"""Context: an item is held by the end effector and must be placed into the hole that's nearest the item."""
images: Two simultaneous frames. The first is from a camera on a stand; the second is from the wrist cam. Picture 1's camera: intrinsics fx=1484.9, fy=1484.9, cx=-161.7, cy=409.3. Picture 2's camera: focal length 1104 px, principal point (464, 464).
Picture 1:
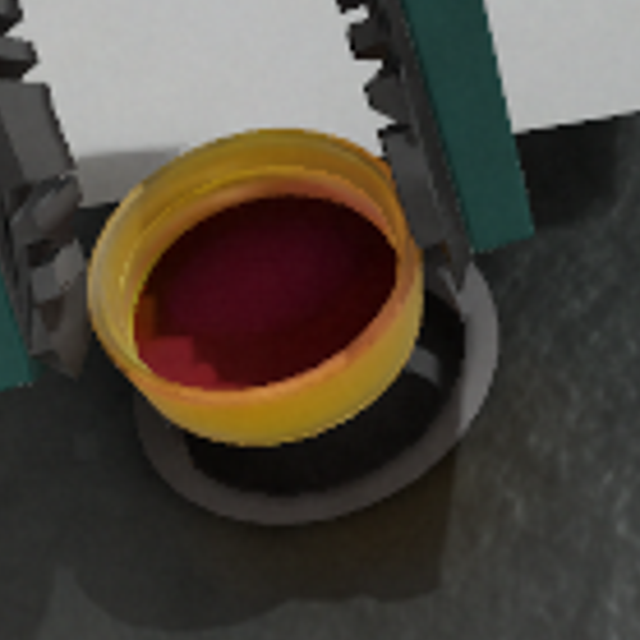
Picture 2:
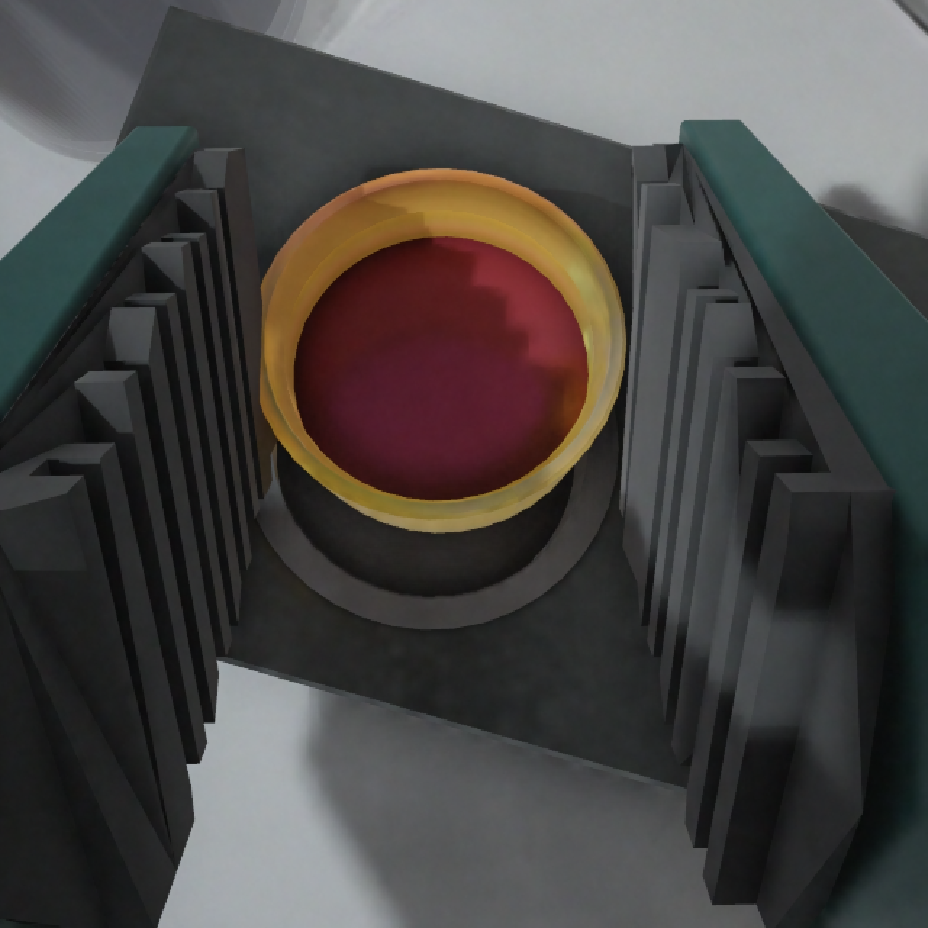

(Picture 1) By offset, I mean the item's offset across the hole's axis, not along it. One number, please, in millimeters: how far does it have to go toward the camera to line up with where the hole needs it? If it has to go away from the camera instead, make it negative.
-2 mm

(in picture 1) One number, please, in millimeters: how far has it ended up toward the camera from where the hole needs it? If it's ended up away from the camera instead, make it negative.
+2 mm

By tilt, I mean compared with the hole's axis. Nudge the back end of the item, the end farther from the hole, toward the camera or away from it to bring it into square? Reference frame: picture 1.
Away from it

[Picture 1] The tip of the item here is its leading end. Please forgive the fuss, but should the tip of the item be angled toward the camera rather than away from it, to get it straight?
Yes

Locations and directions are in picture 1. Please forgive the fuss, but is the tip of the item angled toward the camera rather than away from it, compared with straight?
No

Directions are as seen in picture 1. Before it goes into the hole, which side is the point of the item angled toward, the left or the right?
It's angled toward the left.

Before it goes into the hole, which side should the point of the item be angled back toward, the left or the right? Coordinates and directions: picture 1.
It should be angled back toward the right.

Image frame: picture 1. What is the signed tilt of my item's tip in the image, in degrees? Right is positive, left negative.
-5°
